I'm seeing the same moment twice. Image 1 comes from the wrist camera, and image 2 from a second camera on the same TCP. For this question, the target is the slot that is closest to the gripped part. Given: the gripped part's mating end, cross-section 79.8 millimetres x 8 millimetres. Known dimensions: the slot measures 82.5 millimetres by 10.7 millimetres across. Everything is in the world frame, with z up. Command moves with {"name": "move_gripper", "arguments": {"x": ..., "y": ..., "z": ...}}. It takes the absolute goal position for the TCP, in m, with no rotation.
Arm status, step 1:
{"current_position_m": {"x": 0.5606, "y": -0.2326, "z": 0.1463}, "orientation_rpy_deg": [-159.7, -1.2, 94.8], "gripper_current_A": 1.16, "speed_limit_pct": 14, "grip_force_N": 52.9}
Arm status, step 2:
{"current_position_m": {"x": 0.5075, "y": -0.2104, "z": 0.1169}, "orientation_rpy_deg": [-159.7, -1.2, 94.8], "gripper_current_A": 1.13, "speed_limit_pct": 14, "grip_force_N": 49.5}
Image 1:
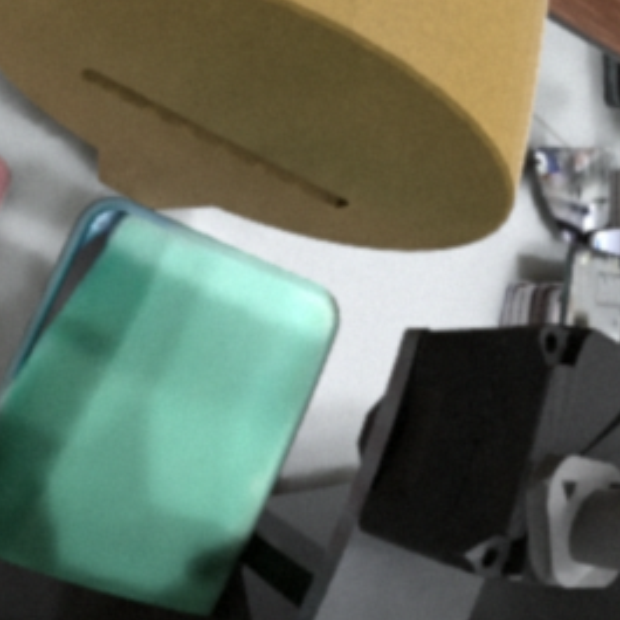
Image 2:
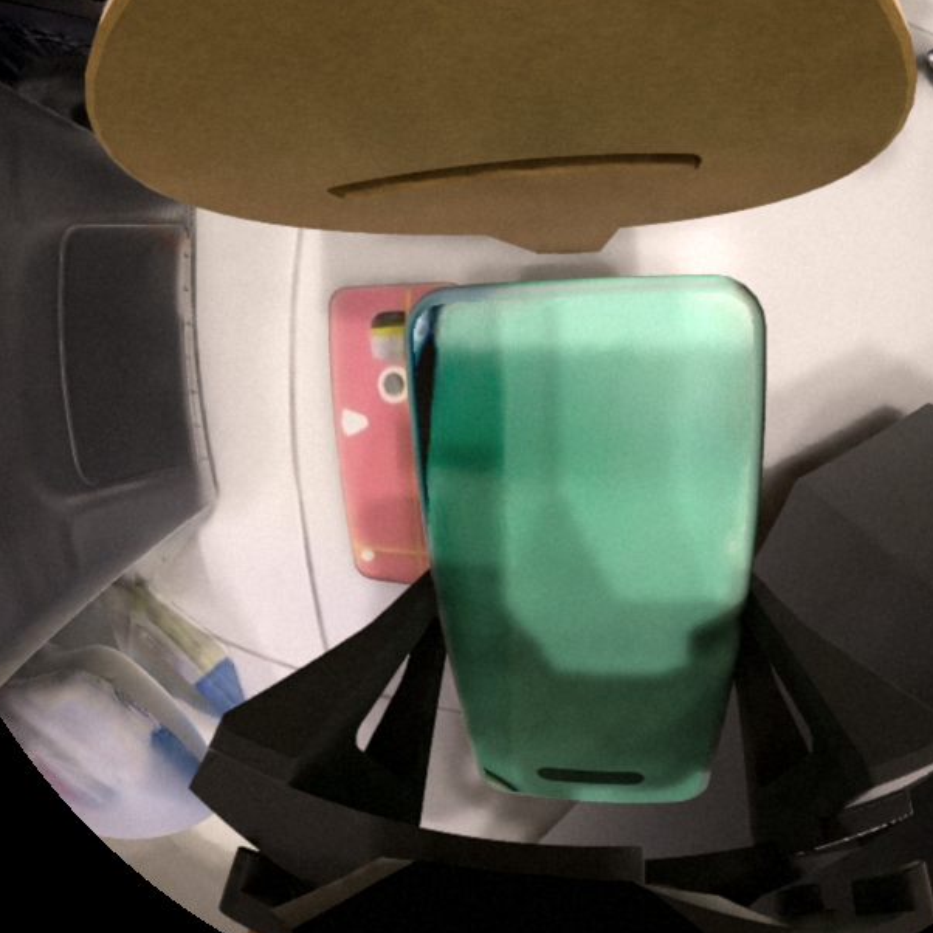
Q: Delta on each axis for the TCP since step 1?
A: {"x": -0.0531, "y": 0.0222, "z": -0.0294}
